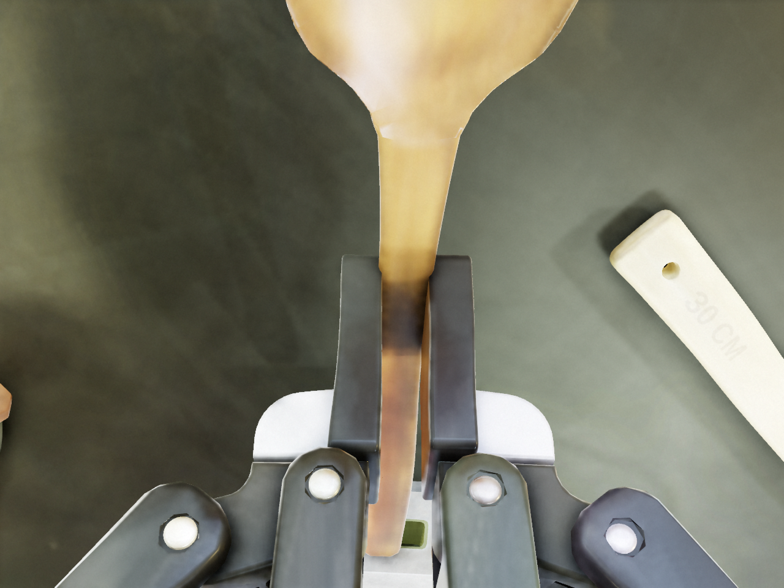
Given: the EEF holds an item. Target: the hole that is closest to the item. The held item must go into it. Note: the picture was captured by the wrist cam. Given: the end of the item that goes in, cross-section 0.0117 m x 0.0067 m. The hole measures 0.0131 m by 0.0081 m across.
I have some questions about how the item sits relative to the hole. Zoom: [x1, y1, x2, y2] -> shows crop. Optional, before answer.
[300, 458, 430, 588]
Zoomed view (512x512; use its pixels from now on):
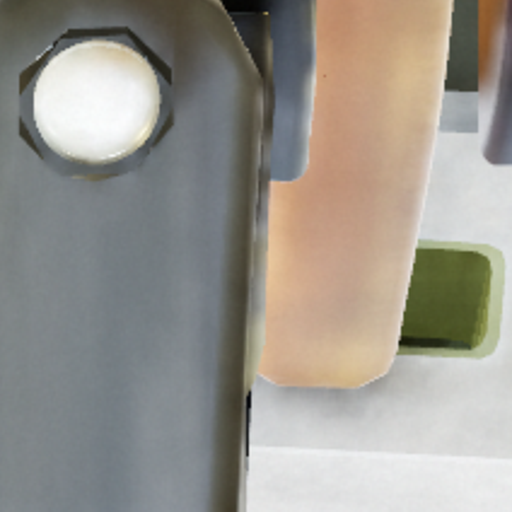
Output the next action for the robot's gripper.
Shift the item 6.2 mm right and 5.7 mm away from the camera. Then guide it straight in.
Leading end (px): (321, 352)
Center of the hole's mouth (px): (408, 296)
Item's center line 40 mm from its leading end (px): (341, 125)
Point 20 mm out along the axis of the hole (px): (423, 192)
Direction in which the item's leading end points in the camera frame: [-0.04, 0.63, 0.78]
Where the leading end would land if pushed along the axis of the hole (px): (320, 357)
